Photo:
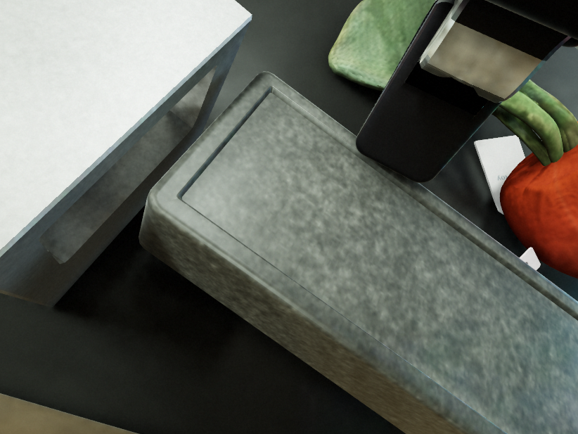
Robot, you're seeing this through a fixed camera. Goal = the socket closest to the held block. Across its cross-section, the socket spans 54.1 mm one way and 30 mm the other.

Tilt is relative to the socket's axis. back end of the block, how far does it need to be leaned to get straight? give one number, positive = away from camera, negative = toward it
+2°
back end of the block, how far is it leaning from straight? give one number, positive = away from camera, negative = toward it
-2°
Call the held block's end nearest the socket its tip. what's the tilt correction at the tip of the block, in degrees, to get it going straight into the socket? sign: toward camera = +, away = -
+2°
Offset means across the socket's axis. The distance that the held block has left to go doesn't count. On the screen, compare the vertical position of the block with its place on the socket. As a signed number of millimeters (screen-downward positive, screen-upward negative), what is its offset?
-12.2 mm
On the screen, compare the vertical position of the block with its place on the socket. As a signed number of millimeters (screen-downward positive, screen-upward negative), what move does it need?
+12.2 mm
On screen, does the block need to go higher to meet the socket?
No
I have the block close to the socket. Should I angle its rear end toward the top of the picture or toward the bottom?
Bottom
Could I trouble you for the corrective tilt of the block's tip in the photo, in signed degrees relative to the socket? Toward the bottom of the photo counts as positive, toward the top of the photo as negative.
-2°
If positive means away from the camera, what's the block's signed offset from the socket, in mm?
+9.0 mm
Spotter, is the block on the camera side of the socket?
No
